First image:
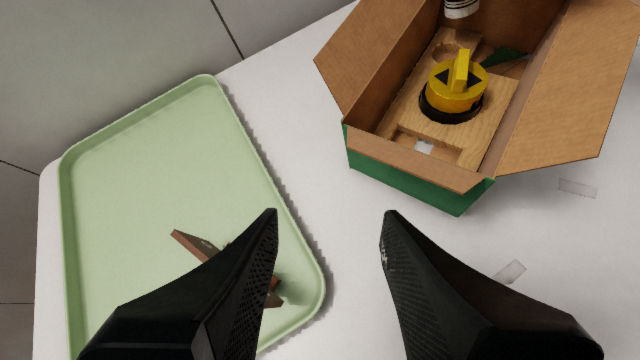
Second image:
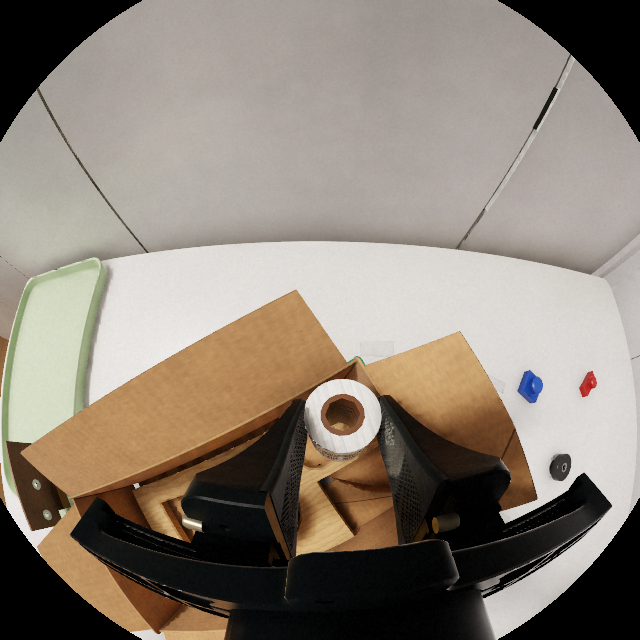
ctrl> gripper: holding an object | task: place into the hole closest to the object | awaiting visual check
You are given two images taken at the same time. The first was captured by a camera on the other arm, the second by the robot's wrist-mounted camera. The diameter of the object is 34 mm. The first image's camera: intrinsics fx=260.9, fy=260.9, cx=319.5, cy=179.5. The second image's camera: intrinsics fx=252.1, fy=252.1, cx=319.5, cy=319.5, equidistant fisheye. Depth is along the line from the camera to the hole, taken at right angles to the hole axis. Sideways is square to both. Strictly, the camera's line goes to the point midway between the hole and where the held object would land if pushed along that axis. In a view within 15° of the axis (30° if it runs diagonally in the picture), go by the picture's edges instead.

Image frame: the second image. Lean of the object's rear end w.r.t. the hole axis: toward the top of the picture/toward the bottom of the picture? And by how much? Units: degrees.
Up, 16°

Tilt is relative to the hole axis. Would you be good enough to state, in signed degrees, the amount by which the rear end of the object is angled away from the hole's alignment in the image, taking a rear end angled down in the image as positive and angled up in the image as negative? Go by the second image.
-16°

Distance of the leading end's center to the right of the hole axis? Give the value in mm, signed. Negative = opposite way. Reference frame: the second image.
14.8

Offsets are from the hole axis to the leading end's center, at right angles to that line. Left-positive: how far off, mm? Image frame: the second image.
-14.8 mm

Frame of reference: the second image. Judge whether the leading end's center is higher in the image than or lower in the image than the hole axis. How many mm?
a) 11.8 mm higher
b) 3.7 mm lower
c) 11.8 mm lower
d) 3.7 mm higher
a

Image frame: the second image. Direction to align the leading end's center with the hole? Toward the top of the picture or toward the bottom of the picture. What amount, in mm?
Down, 11.8 mm

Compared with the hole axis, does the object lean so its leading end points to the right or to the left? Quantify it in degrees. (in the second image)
Right, 4°

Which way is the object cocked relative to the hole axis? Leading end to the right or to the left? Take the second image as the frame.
Right
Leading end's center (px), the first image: (461, 10)
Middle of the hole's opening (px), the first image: (447, 53)
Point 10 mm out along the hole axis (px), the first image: (449, 46)
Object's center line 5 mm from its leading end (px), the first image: (461, 5)
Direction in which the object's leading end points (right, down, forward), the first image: [0.35, 0.57, 0.74]
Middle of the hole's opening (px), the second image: (315, 445)
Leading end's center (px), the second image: (339, 434)
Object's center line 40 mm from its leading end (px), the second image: (342, 417)
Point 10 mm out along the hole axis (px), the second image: (315, 446)
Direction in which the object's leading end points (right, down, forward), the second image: [0.05, 0.60, 0.80]
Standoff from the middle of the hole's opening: 41.3 mm
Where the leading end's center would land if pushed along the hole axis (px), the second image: (334, 429)
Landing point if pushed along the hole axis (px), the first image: (451, 42)

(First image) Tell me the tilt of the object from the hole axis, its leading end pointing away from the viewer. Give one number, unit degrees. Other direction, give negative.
-8

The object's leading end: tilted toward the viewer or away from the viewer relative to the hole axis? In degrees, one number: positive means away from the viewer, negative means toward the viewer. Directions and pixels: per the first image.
-8
